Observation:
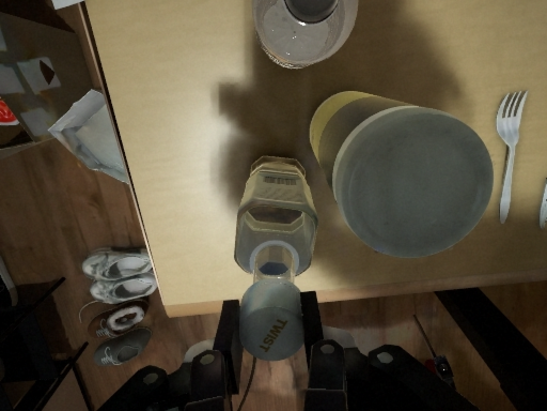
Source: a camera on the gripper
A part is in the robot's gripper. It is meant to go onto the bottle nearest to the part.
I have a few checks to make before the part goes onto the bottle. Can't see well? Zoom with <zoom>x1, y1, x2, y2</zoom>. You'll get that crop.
<zoom>200, 200, 340, 340</zoom>
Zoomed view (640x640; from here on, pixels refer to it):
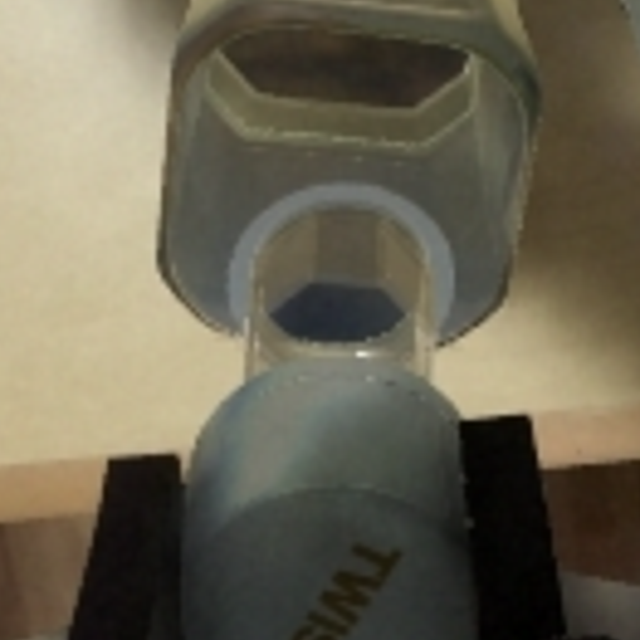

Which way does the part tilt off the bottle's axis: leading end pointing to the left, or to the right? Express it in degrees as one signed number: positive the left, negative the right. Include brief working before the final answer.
Leading end at (334, 484)
20 mm back along its center line: (331, 606)
If it were straight, that would be at (330, 608)
The difference has a component of 0.8 px to the right
At about 10.43 px/mm, that's 0.8 / 10.43 = 0.1 mm
Its back end leans asin(0.1 / 20) = 0° that way
So: 0

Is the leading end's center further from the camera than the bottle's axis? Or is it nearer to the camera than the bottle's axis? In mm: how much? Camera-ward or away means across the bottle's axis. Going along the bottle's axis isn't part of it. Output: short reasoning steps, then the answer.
Leading end at (334, 484), bottle at (339, 361)
Gap along the axis ≈ 38.1 mm
Pushed straight on, it lands at (338, 309)
Its miss has a component of 51.8 px nearer to the camera
Scale that way ≈ 6.81 px/mm
Offset = 51.8 / 6.81 = 7.6 mm
So: Nearer, 7.6 mm
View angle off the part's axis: 34°
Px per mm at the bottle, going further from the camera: 6.7
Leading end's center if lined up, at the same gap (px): (335, 544)
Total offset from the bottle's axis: 7.6 mm
